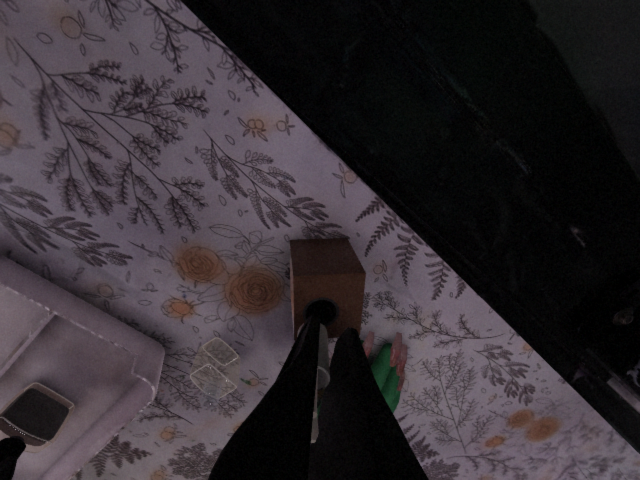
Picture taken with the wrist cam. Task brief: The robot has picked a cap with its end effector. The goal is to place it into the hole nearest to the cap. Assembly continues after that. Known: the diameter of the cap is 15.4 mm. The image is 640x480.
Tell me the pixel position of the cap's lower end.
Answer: (312, 332)
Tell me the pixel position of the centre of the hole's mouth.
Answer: (321, 313)
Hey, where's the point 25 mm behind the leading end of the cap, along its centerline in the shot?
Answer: (312, 369)
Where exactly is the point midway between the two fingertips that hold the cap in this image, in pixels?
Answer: (317, 347)
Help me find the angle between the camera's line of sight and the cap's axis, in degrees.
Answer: 39.6
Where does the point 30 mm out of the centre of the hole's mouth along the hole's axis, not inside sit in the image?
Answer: (329, 351)
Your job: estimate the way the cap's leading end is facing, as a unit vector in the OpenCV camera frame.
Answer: [-0.02, -0.39, 0.92]
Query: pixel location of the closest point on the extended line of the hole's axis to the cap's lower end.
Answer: (325, 331)
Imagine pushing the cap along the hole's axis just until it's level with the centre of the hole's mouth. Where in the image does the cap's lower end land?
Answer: (309, 313)
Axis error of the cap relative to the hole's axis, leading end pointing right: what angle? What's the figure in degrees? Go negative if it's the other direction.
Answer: 6.0
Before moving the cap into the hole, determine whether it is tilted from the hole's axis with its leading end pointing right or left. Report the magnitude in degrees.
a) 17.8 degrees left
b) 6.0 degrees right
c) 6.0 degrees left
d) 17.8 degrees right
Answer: b
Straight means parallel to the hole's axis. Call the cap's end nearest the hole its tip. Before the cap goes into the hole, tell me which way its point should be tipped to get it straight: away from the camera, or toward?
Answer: Toward
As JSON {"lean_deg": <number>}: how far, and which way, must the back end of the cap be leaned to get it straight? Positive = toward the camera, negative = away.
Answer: {"lean_deg": -1.8}
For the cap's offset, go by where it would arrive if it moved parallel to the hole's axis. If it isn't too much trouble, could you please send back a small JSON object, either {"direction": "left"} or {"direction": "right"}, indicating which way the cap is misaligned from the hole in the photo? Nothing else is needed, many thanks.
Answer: {"direction": "left"}
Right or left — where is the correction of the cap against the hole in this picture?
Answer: Right
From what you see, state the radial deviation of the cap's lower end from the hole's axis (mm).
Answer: 7
